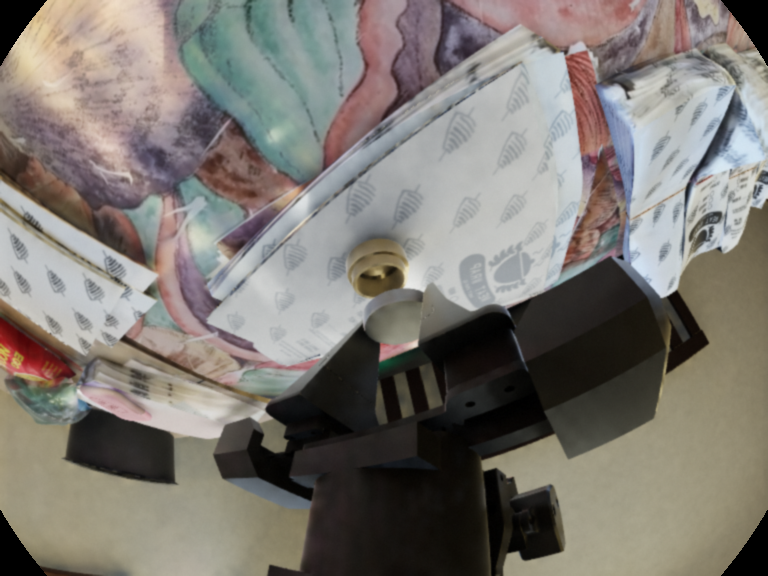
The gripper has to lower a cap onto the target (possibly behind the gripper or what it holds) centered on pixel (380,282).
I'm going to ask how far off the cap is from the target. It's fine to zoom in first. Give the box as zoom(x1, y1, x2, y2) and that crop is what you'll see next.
zoom(320, 220, 450, 350)
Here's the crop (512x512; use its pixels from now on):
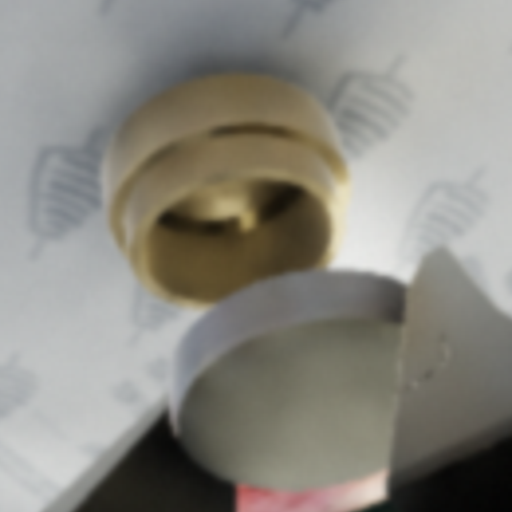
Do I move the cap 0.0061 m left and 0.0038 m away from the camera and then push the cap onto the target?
Not yet. Tilt the cap's rear end 2 deg right and 6 deg away from the camera, pivoting on its leading end. Then make that move, and push it straight on.
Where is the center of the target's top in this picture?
(238, 244)
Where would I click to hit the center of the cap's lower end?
(310, 365)
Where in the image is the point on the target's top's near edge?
(220, 172)
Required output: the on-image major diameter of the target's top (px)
220 px
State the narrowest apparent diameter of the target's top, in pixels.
138 px
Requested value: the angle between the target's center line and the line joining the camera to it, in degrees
52 deg
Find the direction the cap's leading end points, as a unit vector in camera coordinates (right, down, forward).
[-0.12, -0.72, 0.68]
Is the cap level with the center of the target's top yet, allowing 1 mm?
no
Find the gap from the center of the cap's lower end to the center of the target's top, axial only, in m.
0.0265 m
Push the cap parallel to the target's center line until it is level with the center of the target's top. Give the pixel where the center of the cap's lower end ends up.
(274, 219)
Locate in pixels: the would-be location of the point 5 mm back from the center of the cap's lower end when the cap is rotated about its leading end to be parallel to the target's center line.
(318, 395)
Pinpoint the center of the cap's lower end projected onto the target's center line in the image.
(270, 389)
